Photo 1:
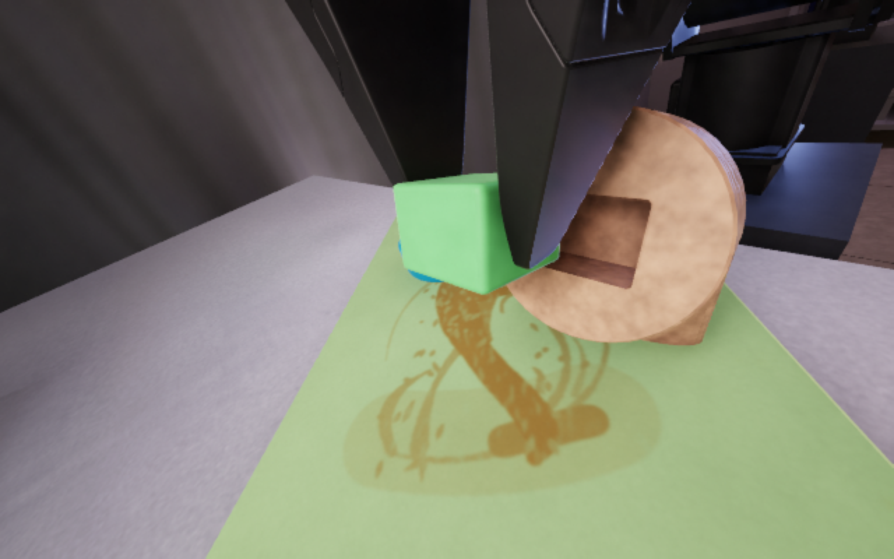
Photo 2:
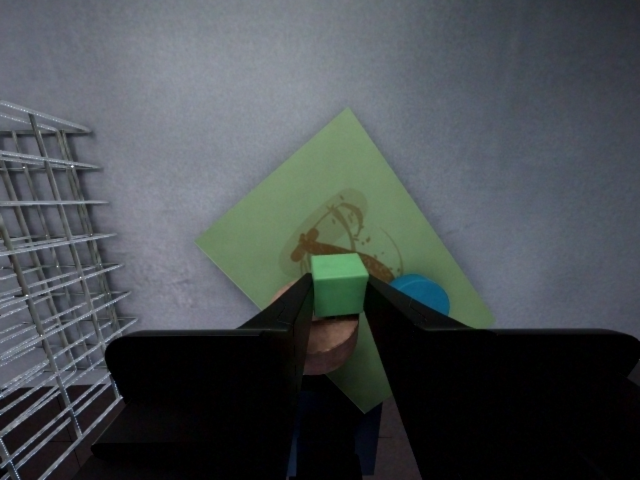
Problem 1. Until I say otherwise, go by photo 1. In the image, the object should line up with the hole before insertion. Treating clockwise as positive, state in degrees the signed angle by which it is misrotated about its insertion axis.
-4°

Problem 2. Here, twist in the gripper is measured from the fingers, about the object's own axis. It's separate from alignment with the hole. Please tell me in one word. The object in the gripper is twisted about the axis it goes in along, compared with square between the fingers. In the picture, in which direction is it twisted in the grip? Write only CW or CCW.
CCW

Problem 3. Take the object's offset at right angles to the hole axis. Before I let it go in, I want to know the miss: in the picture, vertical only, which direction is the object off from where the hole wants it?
Up

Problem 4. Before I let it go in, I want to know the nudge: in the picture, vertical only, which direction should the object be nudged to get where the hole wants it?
Down

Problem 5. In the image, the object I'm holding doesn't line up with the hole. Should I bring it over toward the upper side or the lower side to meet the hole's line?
lower

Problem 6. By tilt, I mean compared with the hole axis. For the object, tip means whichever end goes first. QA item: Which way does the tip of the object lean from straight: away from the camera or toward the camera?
The tip leans 3° toward the camera.

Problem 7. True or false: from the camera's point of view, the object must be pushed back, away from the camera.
False

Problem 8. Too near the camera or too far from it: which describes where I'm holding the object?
Too far from it.
